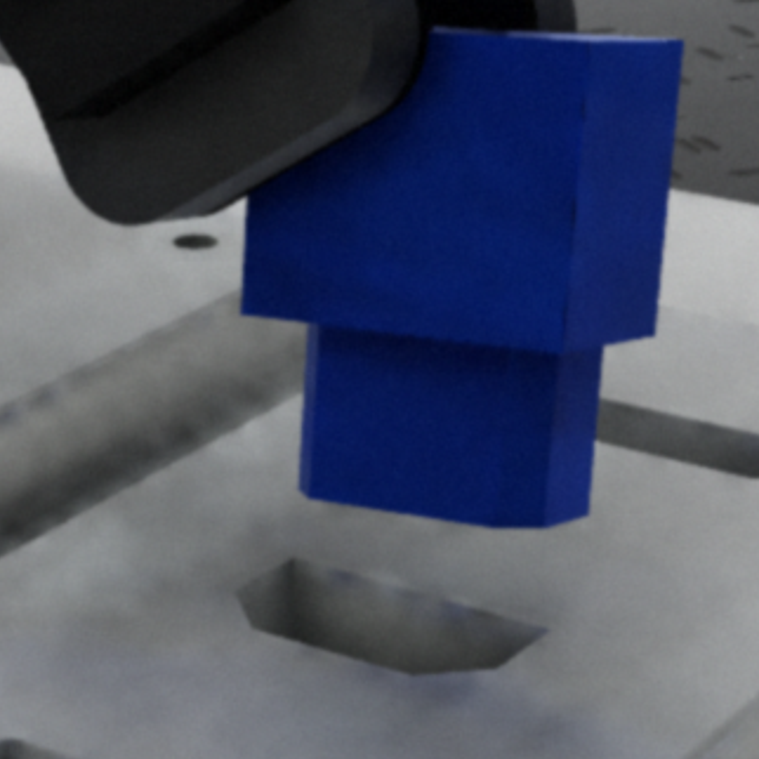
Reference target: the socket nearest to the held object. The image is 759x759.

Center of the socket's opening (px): [376, 619]
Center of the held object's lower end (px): [433, 504]
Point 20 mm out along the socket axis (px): [388, 303]
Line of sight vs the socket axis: 65°
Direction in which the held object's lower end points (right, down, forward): [-0.04, 0.94, 0.33]
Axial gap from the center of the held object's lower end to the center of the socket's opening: 0.84 cm
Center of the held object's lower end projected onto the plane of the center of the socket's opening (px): [427, 634]
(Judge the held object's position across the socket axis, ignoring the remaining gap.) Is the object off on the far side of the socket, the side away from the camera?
No
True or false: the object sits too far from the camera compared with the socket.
False
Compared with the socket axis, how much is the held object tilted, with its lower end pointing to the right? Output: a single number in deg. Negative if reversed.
-2
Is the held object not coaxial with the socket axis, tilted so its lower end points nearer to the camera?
Yes
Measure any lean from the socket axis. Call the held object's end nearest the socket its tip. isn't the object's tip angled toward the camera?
yes
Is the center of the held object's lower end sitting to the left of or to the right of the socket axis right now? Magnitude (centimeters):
Right, 0.31 cm
